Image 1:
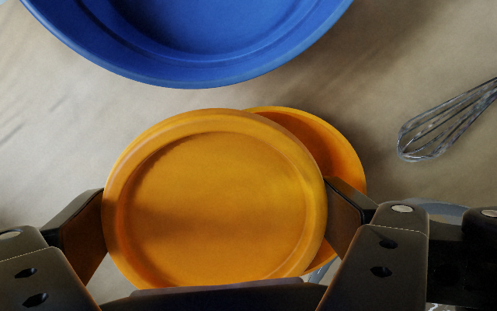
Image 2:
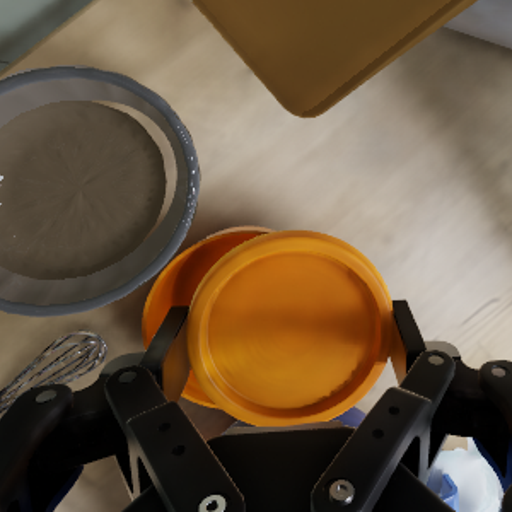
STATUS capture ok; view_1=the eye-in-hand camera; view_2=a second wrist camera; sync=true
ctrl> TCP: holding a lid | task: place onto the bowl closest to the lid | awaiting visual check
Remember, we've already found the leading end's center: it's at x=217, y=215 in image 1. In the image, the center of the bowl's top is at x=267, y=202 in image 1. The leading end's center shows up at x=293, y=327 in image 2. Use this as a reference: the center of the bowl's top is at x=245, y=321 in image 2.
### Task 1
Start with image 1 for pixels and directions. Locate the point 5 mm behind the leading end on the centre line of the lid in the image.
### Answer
x=218, y=222

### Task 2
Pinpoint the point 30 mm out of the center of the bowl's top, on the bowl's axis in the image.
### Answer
x=272, y=246

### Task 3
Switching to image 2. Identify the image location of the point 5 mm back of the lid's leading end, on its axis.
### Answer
x=293, y=333

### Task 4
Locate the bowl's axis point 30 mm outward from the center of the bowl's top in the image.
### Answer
x=243, y=359

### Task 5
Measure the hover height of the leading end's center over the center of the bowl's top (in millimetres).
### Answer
9.9

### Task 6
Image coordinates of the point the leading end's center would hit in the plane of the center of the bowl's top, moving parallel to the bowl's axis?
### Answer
x=291, y=317

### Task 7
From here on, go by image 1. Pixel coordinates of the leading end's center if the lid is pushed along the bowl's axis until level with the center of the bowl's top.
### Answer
x=220, y=203

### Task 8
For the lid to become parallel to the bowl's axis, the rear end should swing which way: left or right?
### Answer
Left

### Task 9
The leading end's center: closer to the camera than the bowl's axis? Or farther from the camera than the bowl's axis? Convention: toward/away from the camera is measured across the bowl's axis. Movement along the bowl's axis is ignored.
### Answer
Farther

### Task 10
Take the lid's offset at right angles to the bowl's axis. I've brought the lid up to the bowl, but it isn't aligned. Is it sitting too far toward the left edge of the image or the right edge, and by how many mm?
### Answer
The left edge, 18.4 mm

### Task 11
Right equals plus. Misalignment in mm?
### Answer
-18.4 mm

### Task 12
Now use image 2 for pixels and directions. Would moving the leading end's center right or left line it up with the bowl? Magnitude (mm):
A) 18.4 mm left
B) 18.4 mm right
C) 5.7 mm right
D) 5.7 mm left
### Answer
A

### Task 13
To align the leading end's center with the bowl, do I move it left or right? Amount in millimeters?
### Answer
18.4 mm left

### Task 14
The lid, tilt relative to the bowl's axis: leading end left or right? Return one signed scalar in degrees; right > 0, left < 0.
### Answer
6

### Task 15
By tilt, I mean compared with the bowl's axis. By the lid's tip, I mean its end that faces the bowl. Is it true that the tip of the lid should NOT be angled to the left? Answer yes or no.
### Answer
no
